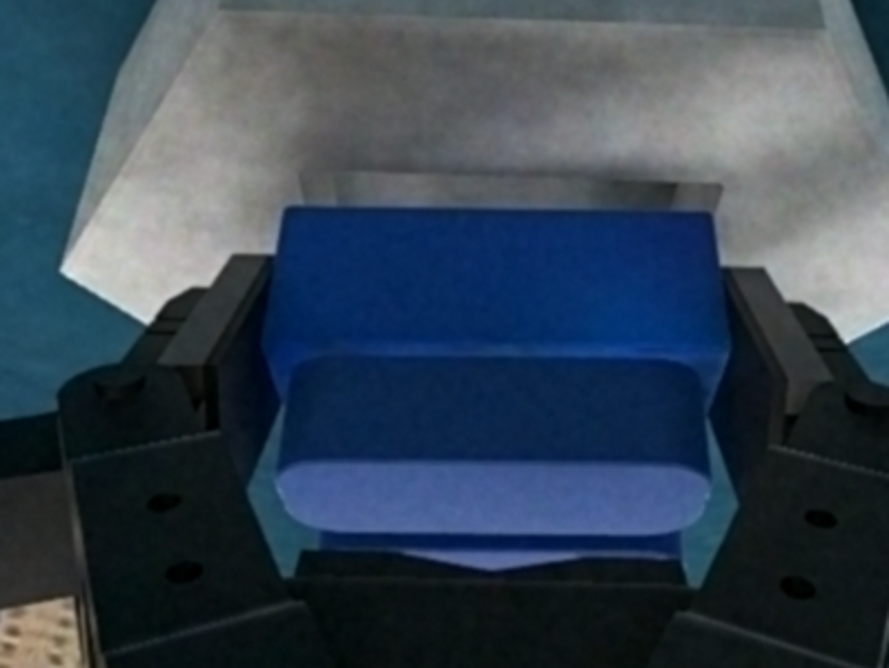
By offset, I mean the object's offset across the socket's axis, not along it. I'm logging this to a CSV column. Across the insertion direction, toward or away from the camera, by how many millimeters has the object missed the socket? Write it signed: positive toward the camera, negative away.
6.3
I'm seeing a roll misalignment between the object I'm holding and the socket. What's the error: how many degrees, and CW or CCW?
2° CCW
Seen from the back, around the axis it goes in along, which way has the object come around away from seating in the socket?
Counterclockwise
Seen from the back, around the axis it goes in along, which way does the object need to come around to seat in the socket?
Clockwise
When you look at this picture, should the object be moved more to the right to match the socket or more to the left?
right
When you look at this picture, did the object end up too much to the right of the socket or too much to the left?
left
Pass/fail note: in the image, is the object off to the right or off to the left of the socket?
Off to the left
